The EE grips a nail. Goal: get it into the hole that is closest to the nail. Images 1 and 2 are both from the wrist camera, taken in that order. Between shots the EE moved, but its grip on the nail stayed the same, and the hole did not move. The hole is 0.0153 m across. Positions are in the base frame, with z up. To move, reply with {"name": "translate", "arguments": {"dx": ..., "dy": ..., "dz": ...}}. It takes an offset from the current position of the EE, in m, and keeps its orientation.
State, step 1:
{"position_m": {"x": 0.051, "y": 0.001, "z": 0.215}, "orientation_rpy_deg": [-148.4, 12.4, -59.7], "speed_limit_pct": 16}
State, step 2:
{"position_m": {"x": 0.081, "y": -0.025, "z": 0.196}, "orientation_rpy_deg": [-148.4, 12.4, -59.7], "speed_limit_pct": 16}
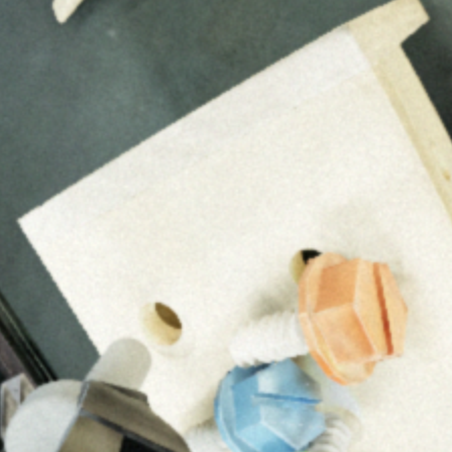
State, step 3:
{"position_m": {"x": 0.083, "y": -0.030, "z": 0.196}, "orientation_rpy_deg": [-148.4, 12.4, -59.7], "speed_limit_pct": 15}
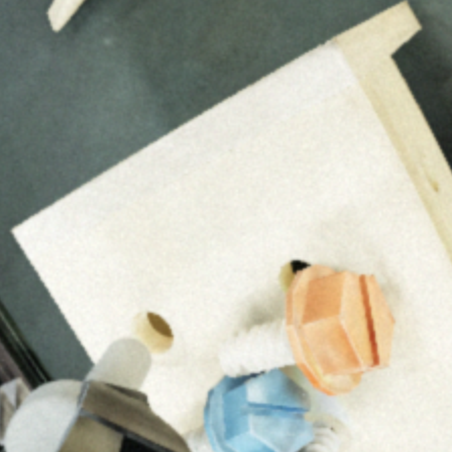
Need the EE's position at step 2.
{"x": 0.081, "y": -0.025, "z": 0.196}

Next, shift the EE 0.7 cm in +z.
{"name": "translate", "arguments": {"dx": 0.000, "dy": 0.000, "dz": 0.007}}
